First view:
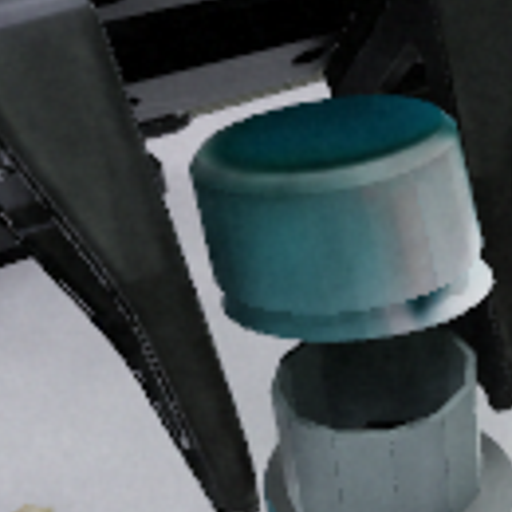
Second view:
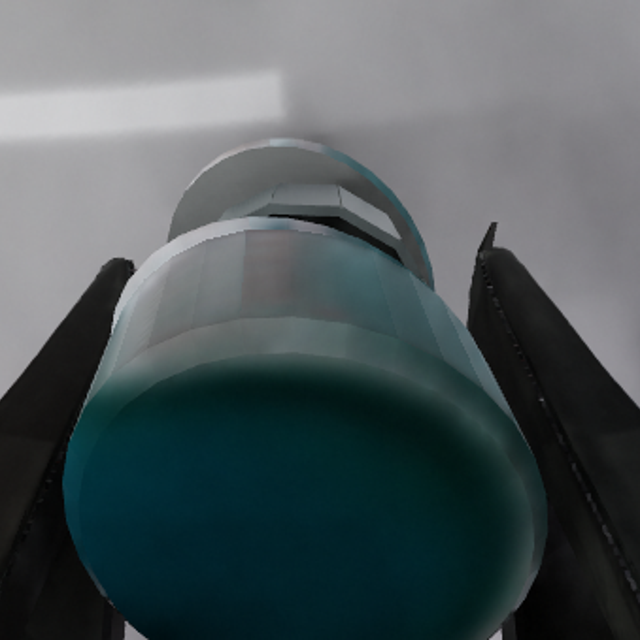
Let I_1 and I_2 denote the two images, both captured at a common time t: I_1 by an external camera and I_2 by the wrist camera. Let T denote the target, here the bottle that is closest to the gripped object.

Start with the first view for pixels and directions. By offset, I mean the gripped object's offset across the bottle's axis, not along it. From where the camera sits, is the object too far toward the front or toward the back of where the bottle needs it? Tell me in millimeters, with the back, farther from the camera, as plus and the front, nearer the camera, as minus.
+4 mm
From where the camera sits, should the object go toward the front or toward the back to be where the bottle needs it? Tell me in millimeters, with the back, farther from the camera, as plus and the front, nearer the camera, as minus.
-4 mm
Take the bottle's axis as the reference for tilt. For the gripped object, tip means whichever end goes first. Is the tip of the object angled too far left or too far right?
Too far right
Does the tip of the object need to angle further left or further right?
Further left
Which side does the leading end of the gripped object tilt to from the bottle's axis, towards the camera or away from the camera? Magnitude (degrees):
9.2° towards
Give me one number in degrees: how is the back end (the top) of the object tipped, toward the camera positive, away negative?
-9.2°
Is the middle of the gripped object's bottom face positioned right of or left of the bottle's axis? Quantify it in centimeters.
0.1 cm left
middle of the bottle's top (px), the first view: x=373, y=371
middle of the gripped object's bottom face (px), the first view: x=354, y=284
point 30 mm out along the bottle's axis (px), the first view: x=353, y=192
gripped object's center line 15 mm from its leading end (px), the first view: x=338, y=188
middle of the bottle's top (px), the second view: x=302, y=331
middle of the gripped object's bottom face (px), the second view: x=295, y=410
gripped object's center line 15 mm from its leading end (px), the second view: x=287, y=500
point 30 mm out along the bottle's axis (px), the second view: x=294, y=440
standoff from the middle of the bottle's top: 1.3 cm
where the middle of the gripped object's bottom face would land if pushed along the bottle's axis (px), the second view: x=298, y=368
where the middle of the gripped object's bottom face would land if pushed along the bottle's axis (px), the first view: x=363, y=355
